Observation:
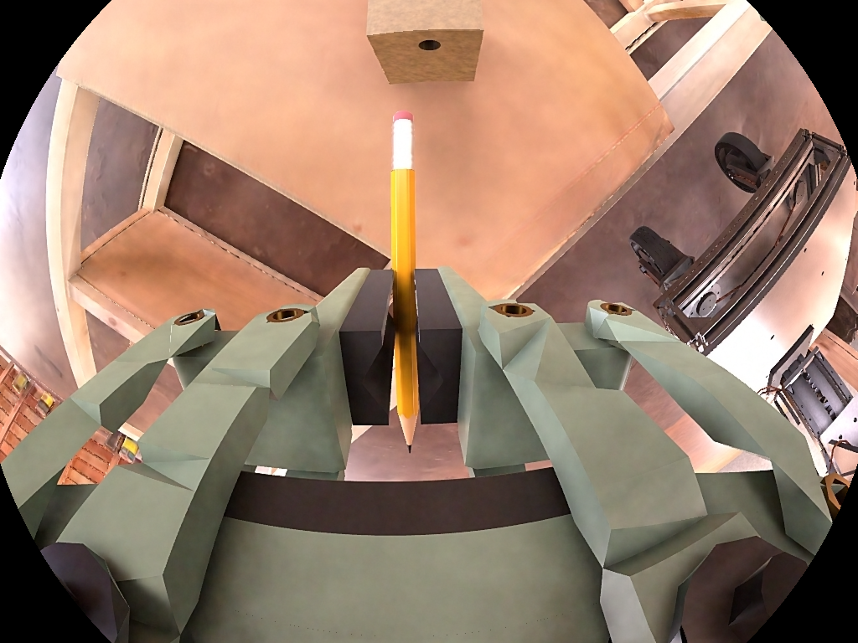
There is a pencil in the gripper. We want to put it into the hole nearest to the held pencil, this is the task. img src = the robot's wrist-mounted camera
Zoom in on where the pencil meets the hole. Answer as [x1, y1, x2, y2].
[250, 0, 510, 260]
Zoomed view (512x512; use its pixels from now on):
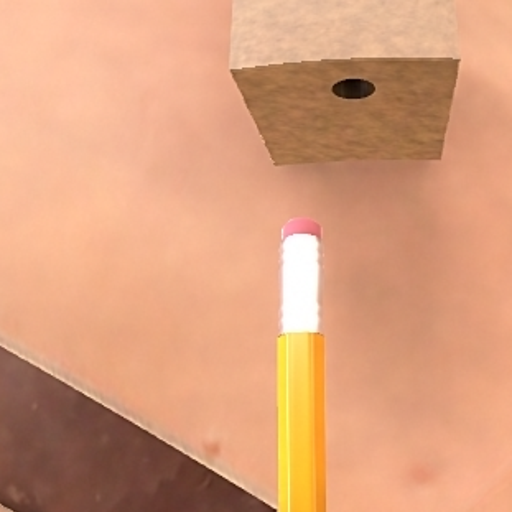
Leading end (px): (302, 223)
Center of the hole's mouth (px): (353, 89)
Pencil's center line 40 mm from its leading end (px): (301, 441)
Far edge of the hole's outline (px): (352, 99)
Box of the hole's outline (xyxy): [331, 78, 375, 99]
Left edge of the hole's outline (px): (331, 89)
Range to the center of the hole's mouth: 13.4 cm
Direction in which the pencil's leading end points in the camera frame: [-0.01, -0.98, -0.20]
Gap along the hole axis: 33 mm
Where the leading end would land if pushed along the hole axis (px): (301, 75)

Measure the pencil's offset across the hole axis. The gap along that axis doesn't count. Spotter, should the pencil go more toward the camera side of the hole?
No

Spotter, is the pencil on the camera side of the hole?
Yes

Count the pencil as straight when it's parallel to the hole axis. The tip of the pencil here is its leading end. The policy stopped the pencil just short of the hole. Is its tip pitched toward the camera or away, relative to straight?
Its tip is pitched away from the camera.

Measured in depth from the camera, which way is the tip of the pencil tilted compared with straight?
Away from the camera

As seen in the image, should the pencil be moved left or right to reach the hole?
Right
